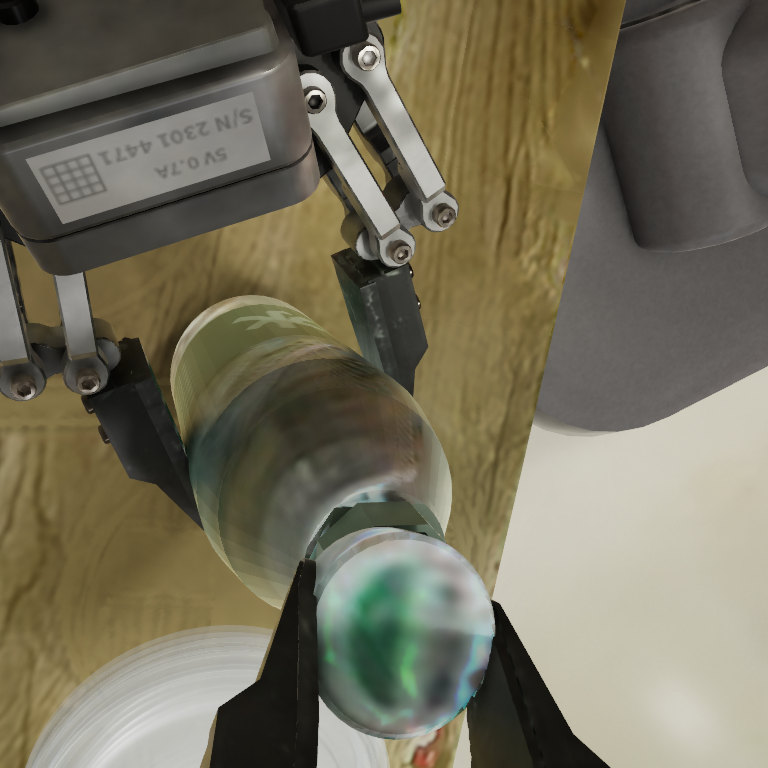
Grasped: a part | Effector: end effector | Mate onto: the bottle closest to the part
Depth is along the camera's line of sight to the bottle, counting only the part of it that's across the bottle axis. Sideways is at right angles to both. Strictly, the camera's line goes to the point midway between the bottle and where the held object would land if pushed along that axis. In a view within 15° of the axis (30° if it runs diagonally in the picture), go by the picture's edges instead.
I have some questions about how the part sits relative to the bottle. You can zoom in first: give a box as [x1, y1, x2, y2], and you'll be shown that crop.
[210, 408, 570, 768]
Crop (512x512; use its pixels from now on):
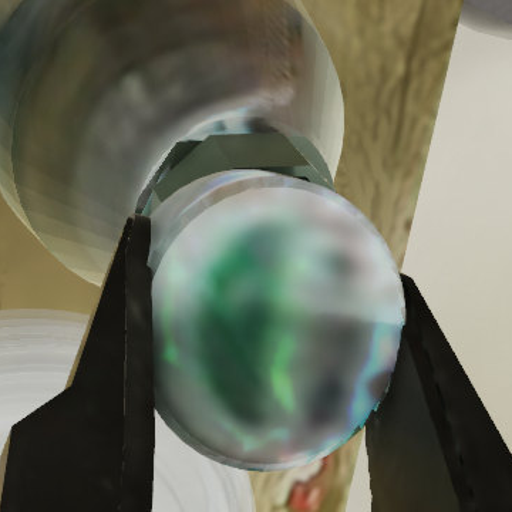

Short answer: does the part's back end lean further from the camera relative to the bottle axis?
No

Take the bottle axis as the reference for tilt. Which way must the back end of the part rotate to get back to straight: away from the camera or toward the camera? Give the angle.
Away from the camera, 17.3°

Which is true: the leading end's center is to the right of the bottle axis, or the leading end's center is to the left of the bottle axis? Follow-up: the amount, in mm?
4.8 mm left

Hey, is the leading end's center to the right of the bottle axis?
No

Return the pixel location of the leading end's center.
(243, 300)

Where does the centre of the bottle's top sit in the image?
(264, 258)

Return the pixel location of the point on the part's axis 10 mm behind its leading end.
(265, 317)

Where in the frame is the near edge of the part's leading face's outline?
(170, 193)

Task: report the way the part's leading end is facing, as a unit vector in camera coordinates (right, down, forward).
[-0.24, 0.08, 0.97]

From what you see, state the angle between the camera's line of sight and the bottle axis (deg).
32.4

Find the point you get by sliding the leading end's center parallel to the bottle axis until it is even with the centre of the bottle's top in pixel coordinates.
(230, 278)

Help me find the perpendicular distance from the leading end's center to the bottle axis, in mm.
4.8
